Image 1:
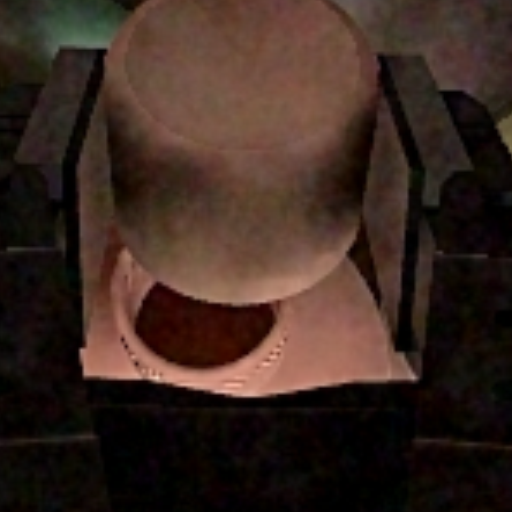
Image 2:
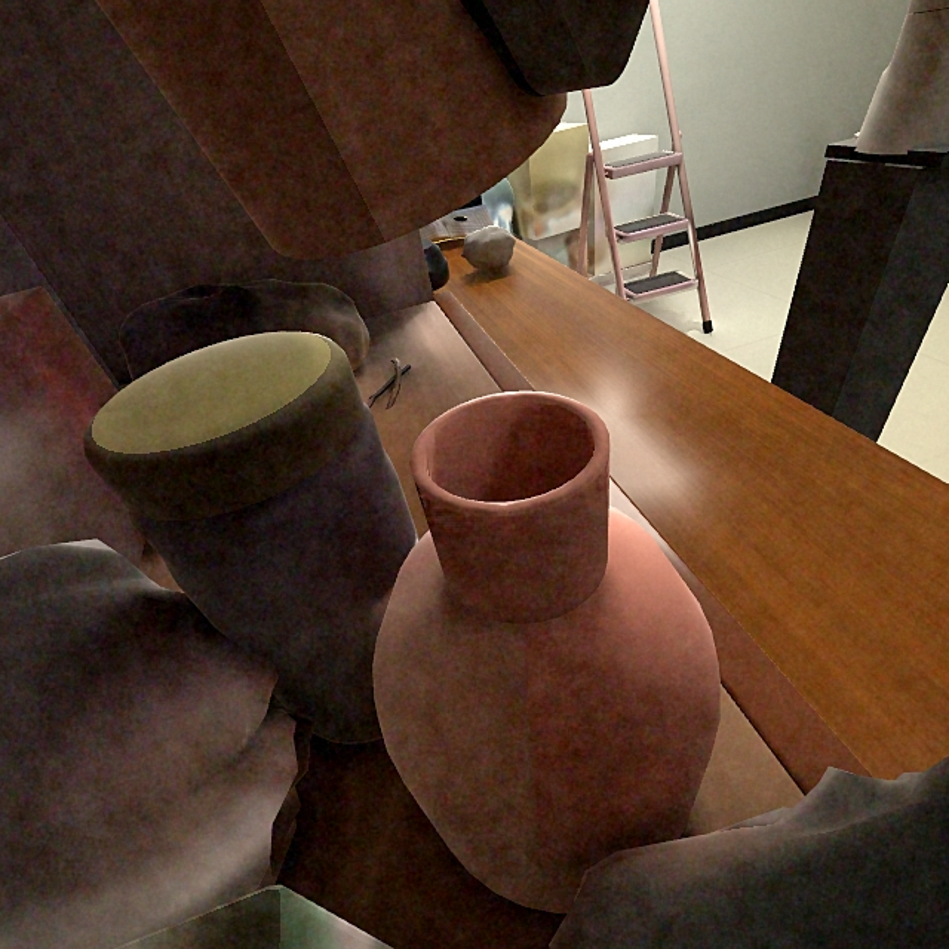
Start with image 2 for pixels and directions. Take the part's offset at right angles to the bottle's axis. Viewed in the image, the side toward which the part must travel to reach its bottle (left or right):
Right

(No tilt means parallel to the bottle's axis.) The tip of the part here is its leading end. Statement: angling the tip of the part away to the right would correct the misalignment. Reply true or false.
false

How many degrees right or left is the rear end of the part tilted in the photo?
12.2° left.

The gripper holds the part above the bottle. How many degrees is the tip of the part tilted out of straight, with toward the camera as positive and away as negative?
-11.8°

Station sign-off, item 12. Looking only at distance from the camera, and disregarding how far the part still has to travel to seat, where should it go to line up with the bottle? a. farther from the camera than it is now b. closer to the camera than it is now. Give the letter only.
b

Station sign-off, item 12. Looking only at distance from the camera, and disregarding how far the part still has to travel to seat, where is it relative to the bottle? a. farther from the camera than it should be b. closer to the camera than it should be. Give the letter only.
a
